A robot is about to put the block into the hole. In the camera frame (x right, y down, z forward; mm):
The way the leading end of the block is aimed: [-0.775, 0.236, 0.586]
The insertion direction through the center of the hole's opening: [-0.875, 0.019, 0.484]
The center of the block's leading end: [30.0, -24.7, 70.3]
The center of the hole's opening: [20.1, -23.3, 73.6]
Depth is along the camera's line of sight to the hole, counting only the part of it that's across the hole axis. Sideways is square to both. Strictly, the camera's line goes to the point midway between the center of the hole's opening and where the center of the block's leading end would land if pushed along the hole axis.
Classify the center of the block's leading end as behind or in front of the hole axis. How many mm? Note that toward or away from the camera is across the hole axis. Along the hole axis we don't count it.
2.2 mm behind
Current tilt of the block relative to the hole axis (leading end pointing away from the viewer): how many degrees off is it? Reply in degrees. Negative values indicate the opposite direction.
+3.8
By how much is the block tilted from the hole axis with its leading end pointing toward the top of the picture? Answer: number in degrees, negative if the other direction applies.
-14.5
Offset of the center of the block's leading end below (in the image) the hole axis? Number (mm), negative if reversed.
-0.6
